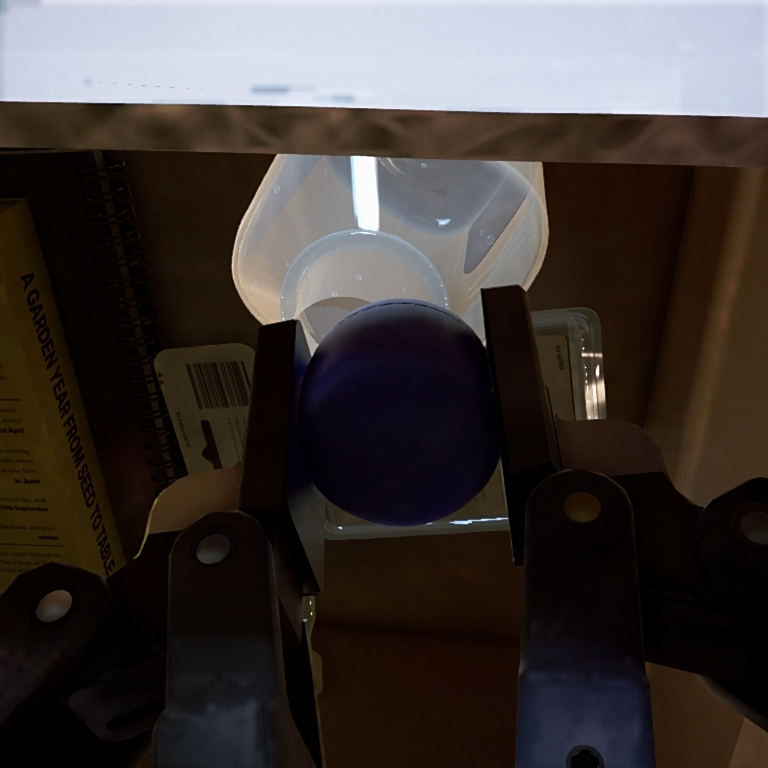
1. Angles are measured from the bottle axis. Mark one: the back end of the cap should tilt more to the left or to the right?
left
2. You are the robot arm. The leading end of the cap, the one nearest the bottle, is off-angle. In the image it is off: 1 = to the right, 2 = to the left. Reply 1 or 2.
2
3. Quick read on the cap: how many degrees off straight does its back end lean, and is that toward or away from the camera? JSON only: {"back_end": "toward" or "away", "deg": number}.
{"back_end": "toward", "deg": 7.3}
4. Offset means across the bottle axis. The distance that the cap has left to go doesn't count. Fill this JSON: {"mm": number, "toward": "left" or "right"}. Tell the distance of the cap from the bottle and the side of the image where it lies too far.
{"mm": 9.8, "toward": "right"}
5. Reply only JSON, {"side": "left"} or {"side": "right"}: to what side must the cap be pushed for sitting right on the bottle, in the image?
{"side": "left"}
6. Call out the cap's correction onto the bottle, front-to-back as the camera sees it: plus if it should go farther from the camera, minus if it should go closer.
+4.7 mm
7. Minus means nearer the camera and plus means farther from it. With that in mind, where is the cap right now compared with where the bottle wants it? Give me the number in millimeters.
-4.7 mm
